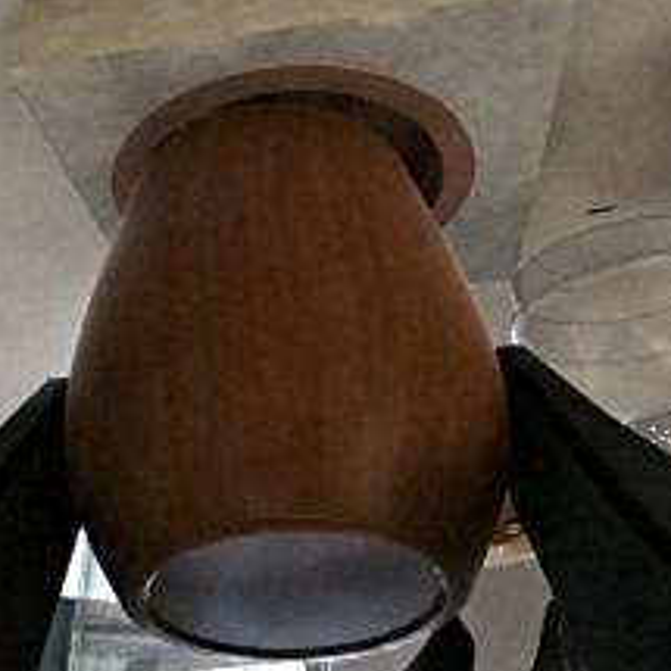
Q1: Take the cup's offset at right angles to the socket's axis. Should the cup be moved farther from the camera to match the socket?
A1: Yes
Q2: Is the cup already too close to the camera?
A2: Yes
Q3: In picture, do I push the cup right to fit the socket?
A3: Yes
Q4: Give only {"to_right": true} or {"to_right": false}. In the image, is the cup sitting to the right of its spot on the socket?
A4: {"to_right": false}
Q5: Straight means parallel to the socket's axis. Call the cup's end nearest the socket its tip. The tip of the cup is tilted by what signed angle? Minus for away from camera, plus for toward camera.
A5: -12°
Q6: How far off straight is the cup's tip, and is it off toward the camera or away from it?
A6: 12°, away from the camera
